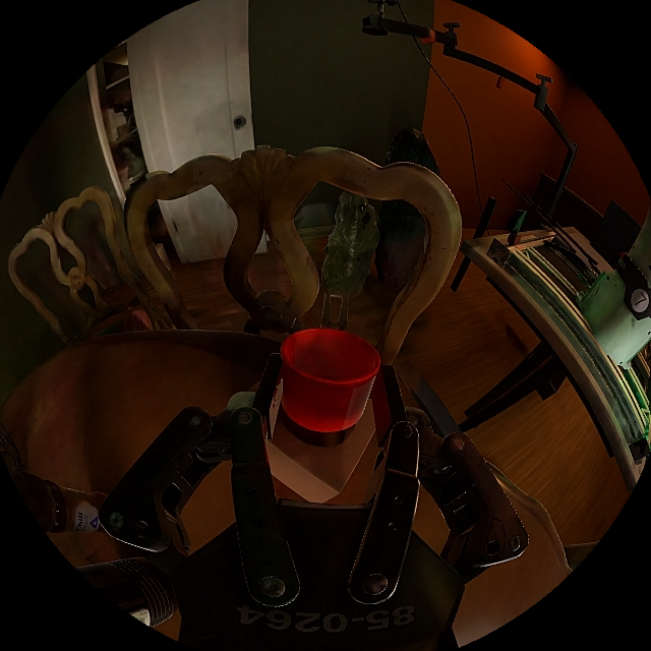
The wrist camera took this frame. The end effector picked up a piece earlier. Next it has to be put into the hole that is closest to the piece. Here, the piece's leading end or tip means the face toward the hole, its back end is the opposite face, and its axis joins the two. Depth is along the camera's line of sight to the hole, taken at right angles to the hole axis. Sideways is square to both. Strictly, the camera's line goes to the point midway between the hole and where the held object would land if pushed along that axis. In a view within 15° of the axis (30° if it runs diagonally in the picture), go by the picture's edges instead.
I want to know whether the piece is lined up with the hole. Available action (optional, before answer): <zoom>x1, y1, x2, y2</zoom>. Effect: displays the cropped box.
<zoom>240, 320, 400, 480</zoom>
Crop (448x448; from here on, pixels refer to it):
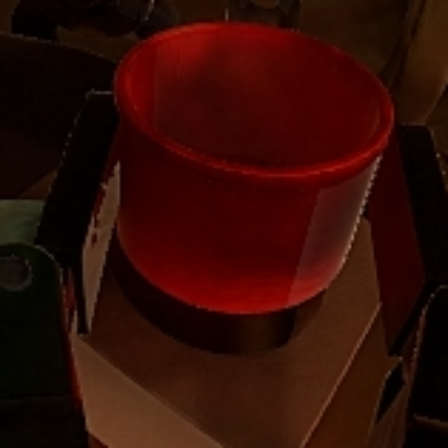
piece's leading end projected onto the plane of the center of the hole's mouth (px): x=220, y=245
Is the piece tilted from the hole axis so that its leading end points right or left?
right
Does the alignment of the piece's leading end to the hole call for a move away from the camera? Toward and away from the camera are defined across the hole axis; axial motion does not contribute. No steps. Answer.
no
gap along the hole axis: 7.8 mm
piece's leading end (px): x=233, y=226
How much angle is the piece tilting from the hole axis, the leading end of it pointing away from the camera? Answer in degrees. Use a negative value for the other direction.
-3
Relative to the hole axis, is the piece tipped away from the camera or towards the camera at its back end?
away
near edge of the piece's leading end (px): x=181, y=303
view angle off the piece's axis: 47 degrees
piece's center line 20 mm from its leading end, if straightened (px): x=268, y=167
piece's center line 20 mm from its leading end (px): x=245, y=152
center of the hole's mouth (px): x=219, y=250
